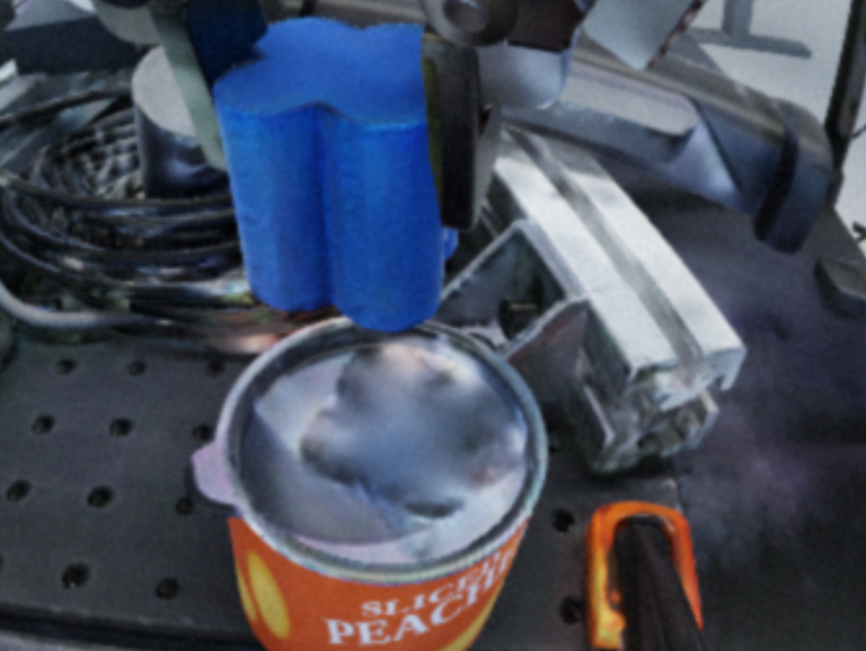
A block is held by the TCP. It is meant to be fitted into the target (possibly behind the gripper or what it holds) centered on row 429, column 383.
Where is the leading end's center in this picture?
(355, 255)
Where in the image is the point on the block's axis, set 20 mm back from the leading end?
(350, 166)
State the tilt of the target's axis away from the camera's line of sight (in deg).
39
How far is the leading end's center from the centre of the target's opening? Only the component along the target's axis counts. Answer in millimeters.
22.6 mm
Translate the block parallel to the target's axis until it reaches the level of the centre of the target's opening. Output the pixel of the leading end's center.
(355, 341)
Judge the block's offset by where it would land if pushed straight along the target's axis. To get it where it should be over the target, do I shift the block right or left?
right
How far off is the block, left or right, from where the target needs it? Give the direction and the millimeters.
6.6 mm left
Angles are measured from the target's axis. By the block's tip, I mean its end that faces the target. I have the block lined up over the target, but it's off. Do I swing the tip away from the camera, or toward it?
Toward the camera.
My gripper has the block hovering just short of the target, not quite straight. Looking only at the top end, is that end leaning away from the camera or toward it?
Toward the camera.
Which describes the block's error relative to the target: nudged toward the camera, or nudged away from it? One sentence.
It's nudged away from the camera.
